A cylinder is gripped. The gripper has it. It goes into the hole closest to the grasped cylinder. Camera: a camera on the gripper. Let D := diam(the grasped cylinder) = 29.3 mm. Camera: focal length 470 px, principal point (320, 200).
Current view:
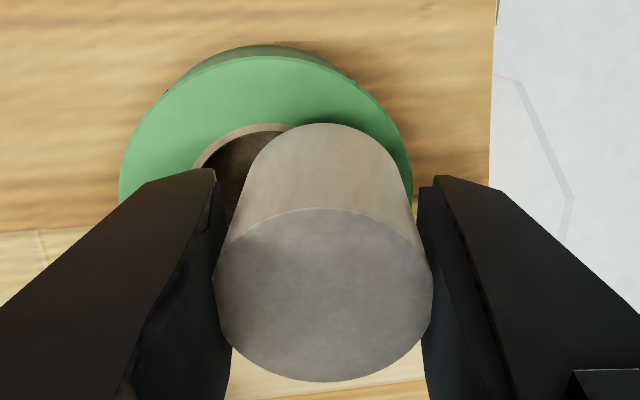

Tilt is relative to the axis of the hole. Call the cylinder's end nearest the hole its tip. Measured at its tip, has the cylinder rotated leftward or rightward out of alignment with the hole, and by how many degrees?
Rightward, 8°
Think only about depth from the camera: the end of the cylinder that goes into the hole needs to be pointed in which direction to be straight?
Away from the camera
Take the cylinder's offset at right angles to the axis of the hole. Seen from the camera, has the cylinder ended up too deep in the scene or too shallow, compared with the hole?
Too shallow
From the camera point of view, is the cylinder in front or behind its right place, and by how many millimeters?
In front, 2 mm
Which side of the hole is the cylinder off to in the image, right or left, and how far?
Right, 10 mm
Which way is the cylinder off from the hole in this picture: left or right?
right
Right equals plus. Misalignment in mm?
10 mm
